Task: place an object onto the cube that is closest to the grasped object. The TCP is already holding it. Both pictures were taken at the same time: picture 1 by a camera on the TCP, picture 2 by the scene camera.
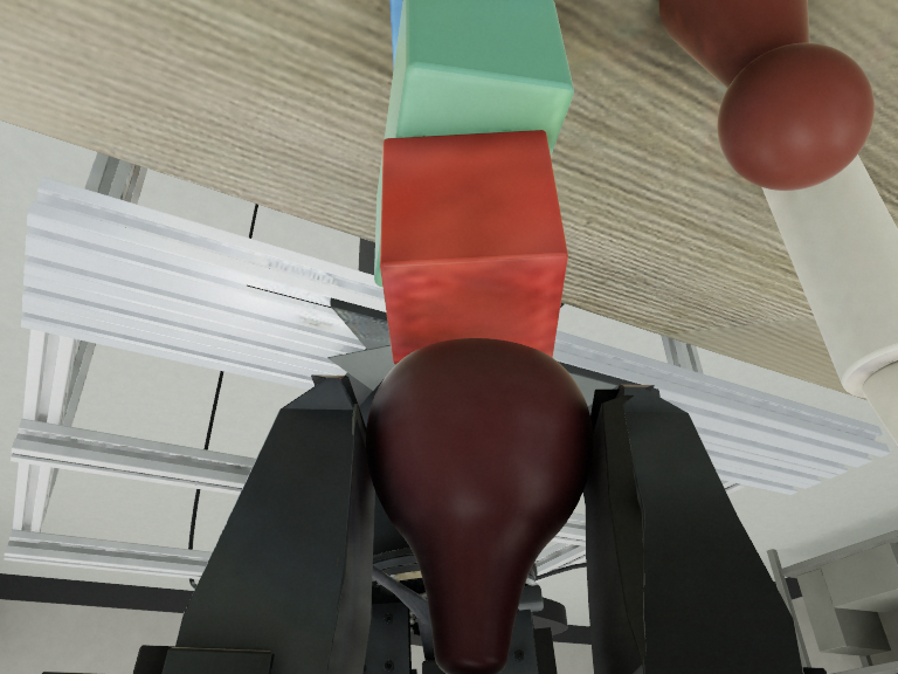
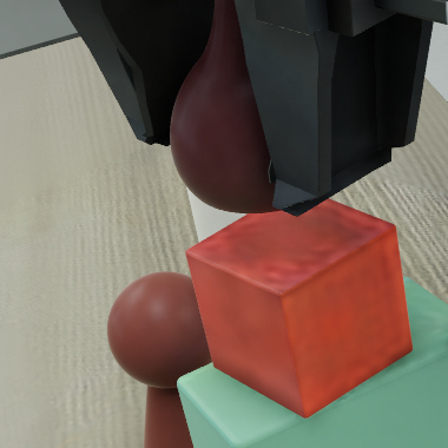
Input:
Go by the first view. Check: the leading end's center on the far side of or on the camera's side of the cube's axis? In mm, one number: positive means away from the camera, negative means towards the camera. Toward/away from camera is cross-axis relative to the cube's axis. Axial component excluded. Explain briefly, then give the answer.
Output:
The first view: leading end at (480, 387), cube at (474, 319)
The second view: leading end at (265, 173), cube at (286, 235)
Let g be the gap along the axis, d the offset away from the first view's camera, and s the offset to the right in the first view
s ≈ 0.1 mm
In the first view it looks 10.5 mm out along the axis: 0.81 g + 0.58 d = 10.5
In the second view it looks -1.8 mm across the axis (right is positive): 0.78 d - 0.63 s = -1.8
Solving: g = 14.6 mm, d = -2.2 mm
=> -2.2
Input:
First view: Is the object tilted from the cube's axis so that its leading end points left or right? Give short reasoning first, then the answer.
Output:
Leading end at (480, 387)
30 mm back along its center line: (473, 588)
If it were straight, that would be at (494, 587)
The difference has a component of 21.4 px left
At about 7.69 px/mm, that's 21.4 / 7.69 = 2.8 mm
Its tail end leans asin(2.8 / 30) = 5° that way, so its leading end points right
=> Right
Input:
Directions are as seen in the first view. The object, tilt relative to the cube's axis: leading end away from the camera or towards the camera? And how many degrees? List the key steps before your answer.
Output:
If it were straight, the object would be seen about 60° from end-on
It's seen about 61° from end-on
Its tail end leans 61 - 60 = 1° away from the camera, so its leading end points towards the camera
=> Towards, 1°
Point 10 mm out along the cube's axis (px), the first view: (478, 369)
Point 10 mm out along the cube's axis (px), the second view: (278, 190)
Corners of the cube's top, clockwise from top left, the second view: (180, 247), (295, 183), (401, 222), (276, 294)
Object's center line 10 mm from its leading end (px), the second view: (260, 126)
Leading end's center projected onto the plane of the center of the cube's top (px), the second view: (277, 240)
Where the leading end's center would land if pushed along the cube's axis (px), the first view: (475, 311)
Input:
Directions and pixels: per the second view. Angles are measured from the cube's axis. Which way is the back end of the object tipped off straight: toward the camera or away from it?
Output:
The back end is tipped toward the camera.
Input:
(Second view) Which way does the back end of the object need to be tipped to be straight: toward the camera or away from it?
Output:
The back end needs to be tipped away from the camera.
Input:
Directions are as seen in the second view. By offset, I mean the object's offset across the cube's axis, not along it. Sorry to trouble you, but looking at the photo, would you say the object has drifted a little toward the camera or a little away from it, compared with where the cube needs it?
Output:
toward
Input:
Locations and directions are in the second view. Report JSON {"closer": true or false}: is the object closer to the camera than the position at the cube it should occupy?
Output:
{"closer": true}
